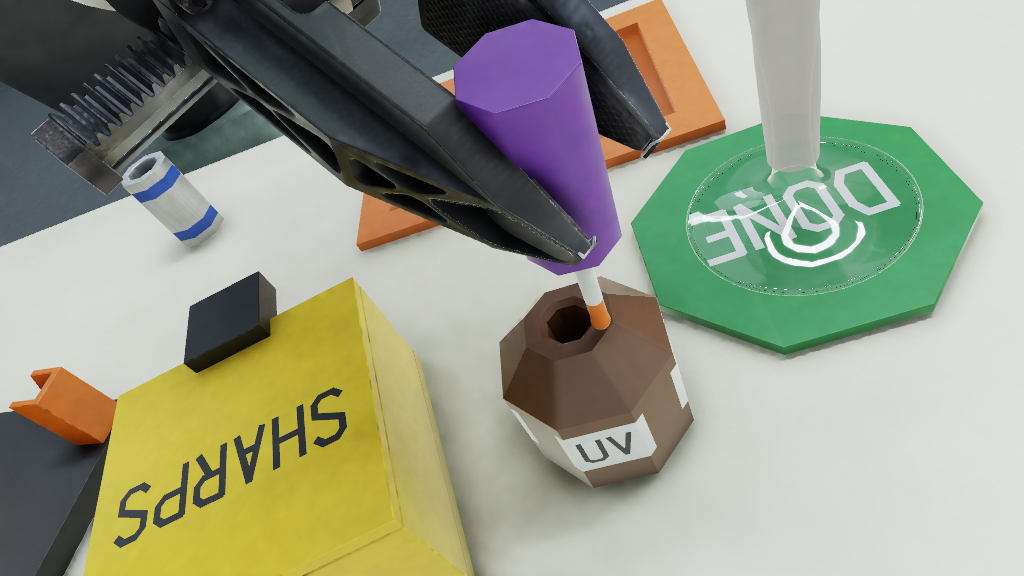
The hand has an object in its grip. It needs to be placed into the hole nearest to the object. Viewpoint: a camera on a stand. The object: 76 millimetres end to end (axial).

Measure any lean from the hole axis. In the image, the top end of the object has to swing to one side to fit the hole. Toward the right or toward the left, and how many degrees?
Toward the left, 2°
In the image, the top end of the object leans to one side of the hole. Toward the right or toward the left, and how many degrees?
Toward the right, 2°
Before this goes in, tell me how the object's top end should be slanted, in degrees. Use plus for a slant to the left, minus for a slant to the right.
+2°
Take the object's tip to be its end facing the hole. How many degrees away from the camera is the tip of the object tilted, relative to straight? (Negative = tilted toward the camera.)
9°
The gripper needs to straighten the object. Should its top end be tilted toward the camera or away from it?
away
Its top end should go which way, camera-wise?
Away from the camera.
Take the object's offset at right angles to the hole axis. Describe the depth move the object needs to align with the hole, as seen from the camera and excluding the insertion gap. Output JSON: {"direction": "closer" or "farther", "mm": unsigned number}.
{"direction": "farther", "mm": 7.5}
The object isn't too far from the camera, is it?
No, it isn't.
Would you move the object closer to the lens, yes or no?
No
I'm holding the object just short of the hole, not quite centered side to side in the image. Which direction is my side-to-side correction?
Leftward.
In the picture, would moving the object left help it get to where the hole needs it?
Yes
